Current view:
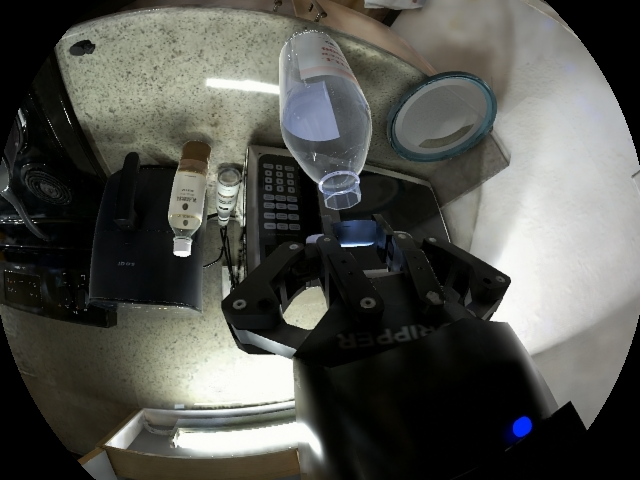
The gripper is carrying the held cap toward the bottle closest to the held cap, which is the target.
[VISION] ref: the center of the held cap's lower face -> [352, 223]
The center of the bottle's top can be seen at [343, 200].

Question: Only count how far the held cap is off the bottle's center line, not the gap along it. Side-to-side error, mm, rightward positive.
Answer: 4 mm
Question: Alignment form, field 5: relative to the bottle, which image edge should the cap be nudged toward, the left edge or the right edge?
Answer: Left edge
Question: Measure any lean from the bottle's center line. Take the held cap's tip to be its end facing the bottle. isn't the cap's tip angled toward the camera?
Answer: yes
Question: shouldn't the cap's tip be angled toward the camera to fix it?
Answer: no
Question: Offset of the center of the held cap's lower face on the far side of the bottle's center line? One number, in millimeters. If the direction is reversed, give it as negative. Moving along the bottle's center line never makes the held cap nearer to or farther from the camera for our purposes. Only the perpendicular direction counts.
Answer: 12
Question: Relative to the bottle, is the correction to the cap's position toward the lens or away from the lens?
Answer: Toward the lens
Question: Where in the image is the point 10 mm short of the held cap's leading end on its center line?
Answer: [353, 236]
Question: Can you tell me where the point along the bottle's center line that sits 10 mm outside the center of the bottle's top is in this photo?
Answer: [345, 213]
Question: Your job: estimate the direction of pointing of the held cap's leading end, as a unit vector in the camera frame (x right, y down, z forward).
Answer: [-0.05, -1.00, 0.06]
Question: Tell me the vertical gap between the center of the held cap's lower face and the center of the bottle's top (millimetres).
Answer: 13
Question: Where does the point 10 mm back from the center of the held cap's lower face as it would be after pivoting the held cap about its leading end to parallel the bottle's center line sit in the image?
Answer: [355, 236]
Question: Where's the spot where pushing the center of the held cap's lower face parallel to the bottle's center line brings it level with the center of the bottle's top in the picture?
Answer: [349, 207]
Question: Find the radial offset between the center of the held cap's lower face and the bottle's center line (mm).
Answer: 12
